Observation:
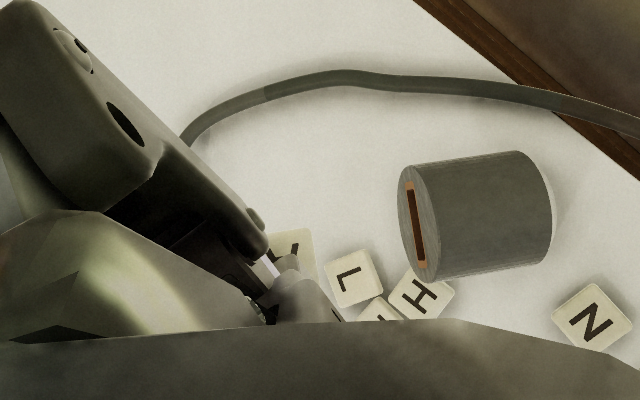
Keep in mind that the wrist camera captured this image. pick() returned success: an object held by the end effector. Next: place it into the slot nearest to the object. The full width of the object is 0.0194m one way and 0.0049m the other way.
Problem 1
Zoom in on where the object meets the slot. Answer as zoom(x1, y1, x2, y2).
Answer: zoom(200, 120, 460, 380)
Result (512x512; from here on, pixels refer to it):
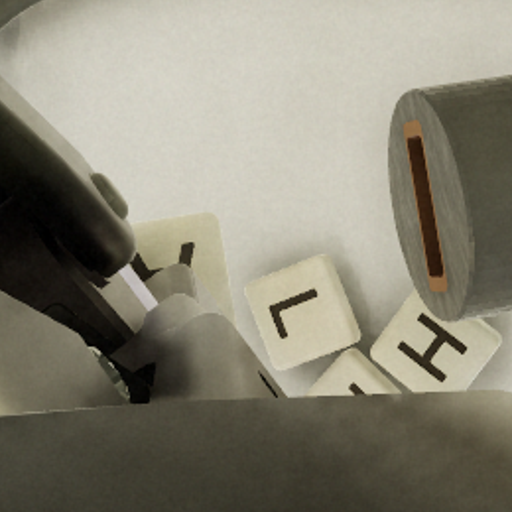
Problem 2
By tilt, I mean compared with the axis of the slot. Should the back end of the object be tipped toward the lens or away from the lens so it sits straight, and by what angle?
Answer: Away from the lens, 14°
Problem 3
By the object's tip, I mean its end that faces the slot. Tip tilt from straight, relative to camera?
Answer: 14° away from the camera.
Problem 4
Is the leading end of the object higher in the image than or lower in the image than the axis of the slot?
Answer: lower
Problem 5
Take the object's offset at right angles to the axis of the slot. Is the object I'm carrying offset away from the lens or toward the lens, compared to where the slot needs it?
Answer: It's offset toward the lens.
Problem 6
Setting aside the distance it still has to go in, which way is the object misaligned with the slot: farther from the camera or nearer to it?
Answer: Nearer
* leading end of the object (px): (225, 277)
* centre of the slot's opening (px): (425, 206)
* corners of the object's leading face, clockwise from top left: (207, 212), (220, 209), (243, 345), (230, 345)
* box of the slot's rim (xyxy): [406, 133, 444, 277]
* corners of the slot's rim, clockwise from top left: (406, 138), (420, 133), (444, 277), (429, 276)
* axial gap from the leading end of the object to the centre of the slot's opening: 33.3 mm
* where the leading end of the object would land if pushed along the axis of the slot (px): (446, 241)
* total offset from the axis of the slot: 9.0 mm
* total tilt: 14°
